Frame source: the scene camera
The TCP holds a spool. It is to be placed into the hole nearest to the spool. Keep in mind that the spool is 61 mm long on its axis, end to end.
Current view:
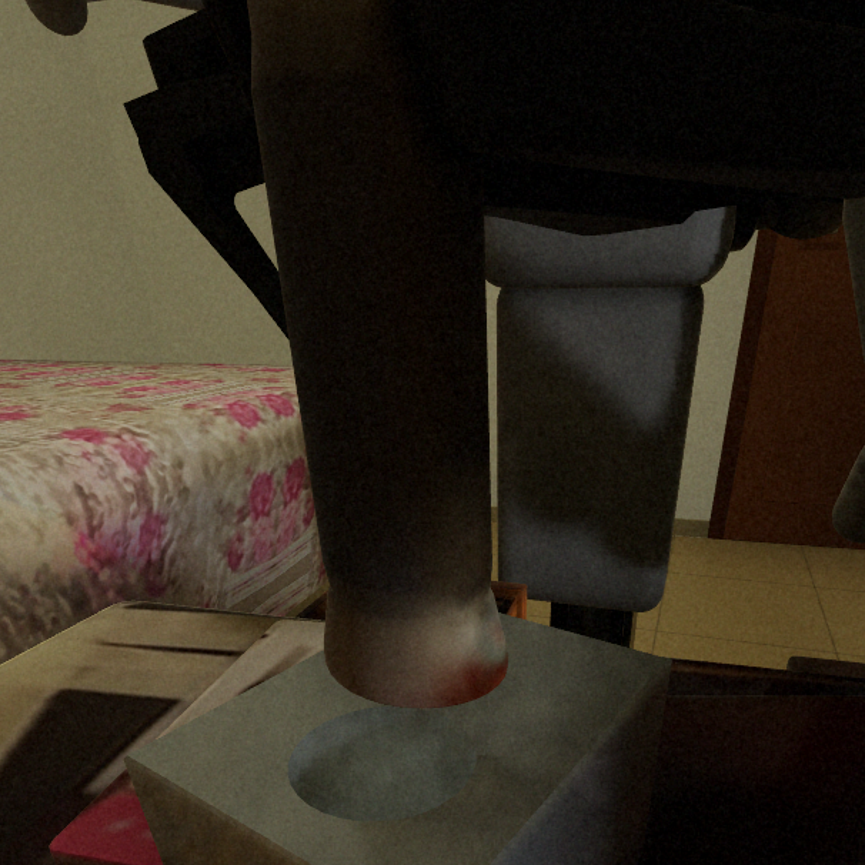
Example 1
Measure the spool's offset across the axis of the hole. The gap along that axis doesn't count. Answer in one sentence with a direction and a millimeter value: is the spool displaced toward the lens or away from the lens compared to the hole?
It is displaced 1.8 mm toward the lens.
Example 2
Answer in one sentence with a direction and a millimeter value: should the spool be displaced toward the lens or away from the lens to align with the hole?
It should be displaced 1.8 mm away from the lens.
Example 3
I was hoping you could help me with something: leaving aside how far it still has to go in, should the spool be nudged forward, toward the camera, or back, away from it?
back
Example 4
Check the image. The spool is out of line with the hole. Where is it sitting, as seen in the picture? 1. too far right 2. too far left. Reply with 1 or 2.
1
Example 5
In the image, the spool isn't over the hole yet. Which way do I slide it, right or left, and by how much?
Left, 5.4 mm
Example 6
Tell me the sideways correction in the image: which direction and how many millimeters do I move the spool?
Left, 5.4 mm
